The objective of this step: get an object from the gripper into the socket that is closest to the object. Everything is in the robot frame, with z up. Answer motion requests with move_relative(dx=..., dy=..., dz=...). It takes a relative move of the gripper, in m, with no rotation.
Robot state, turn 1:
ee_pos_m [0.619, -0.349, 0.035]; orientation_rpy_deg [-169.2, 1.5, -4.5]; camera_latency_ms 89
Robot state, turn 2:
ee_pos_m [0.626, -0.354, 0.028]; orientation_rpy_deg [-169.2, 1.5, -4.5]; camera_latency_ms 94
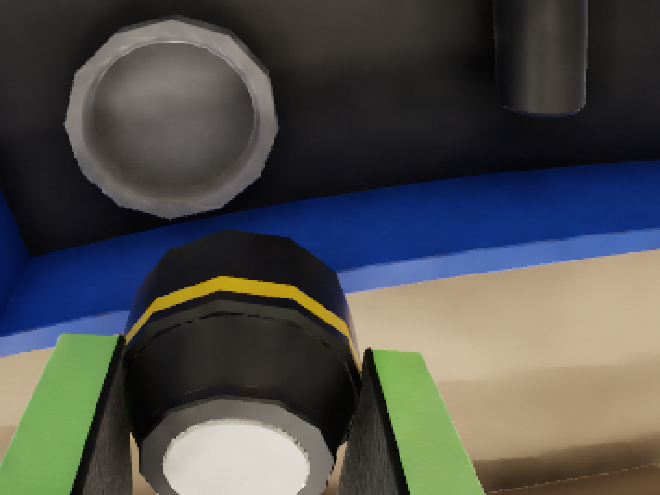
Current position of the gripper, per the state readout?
[0.626, -0.354, 0.028]
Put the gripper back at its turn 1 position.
move_relative(dx=-0.007, dy=0.005, dz=0.007)
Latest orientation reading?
[-169.2, 1.5, -4.5]
